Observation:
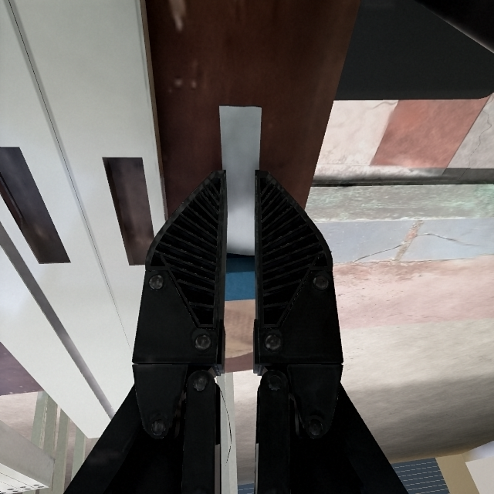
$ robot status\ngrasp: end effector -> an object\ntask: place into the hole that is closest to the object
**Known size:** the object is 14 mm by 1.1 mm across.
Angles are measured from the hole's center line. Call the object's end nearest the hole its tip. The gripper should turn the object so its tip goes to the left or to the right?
So the tip goes to the left.

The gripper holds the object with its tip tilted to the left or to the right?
The tip is tilted to the right.

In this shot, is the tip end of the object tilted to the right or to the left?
It's tilted to the right.

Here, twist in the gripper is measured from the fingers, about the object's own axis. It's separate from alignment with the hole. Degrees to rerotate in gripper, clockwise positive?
-6°

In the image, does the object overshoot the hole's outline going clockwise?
Yes.
